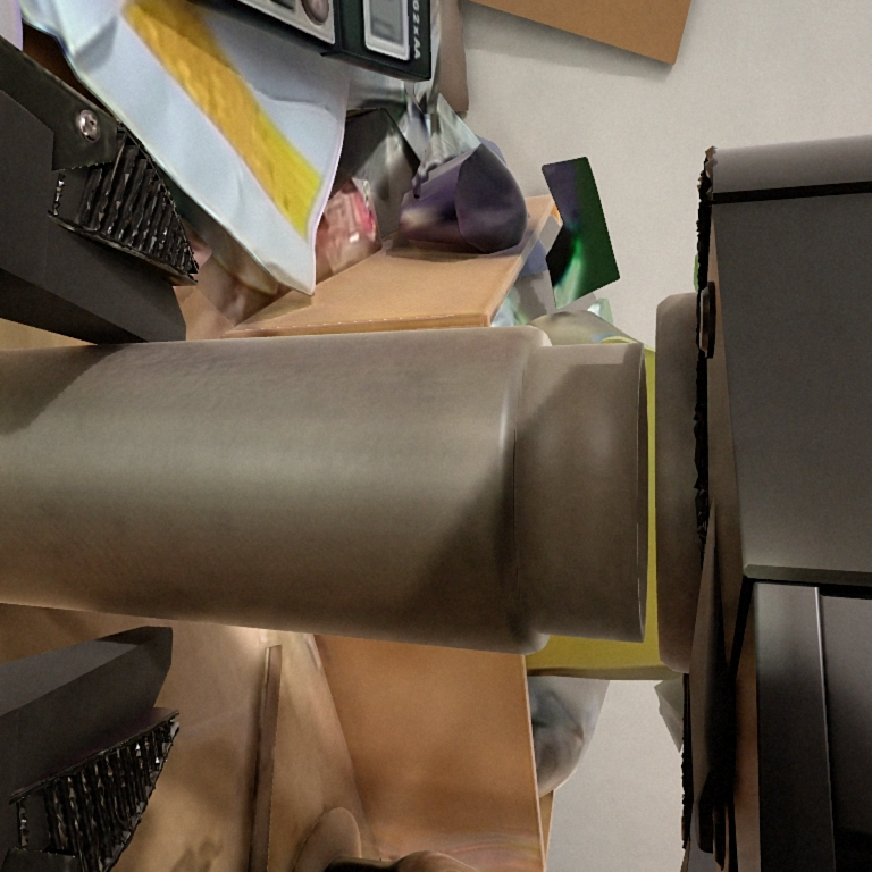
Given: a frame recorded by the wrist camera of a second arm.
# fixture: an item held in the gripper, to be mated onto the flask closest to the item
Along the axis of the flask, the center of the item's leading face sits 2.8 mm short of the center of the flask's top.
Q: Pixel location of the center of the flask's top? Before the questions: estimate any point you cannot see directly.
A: (644,493)

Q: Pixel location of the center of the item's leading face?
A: (659,479)

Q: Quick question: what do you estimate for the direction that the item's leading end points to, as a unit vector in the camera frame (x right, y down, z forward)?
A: [-0.95, 0.01, 0.32]

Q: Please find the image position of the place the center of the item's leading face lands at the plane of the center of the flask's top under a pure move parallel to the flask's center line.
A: (642,479)

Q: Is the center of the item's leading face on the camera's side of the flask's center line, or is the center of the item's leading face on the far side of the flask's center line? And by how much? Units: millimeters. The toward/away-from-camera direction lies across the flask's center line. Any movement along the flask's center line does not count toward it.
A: Can't tell exactly from this view: somewhere between 23.0 mm to the camera's side and 2.0 mm to the camera's side. A closer look or another angle would help.

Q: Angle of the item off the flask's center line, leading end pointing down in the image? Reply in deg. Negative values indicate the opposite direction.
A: 0
